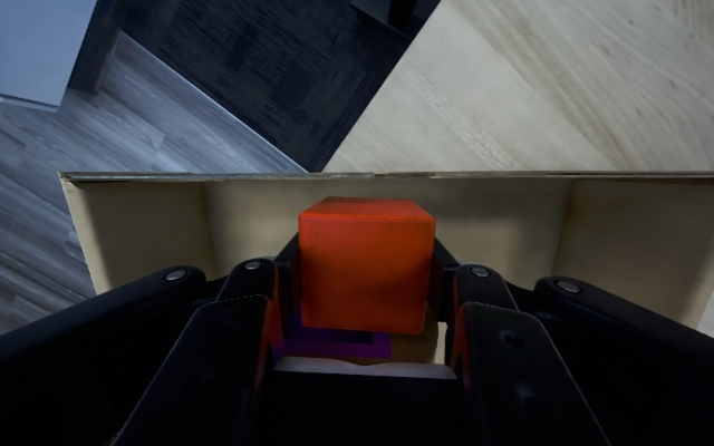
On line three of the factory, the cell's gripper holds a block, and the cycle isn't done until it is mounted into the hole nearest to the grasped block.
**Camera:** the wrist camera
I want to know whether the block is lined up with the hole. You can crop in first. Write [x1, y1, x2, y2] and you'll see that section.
[190, 6, 630, 446]
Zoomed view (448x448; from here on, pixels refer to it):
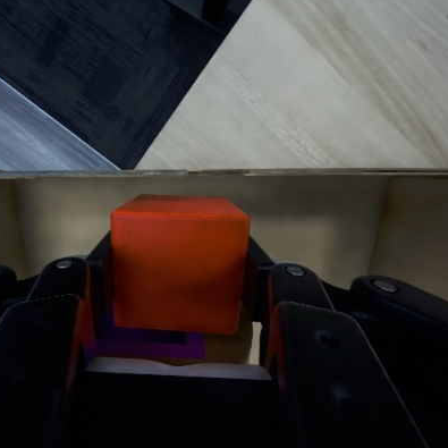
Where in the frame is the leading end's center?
(176, 296)
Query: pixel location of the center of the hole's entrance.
(135, 299)
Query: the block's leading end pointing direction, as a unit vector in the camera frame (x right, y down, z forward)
[-0.03, 0.97, 0.24]
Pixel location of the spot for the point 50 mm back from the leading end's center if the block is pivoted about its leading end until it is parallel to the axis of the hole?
(180, 203)
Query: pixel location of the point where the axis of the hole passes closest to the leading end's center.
(135, 296)
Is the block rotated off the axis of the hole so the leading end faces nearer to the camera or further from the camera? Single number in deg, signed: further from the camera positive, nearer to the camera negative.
-1
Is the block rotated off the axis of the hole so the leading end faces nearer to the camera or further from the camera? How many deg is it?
nearer, 1°
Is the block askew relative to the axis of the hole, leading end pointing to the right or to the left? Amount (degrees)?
0°
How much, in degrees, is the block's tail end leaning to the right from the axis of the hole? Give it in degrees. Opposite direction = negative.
0
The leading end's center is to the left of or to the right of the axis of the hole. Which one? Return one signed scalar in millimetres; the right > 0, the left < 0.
22.0
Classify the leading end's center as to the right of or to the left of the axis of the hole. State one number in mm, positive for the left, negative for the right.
-22.0
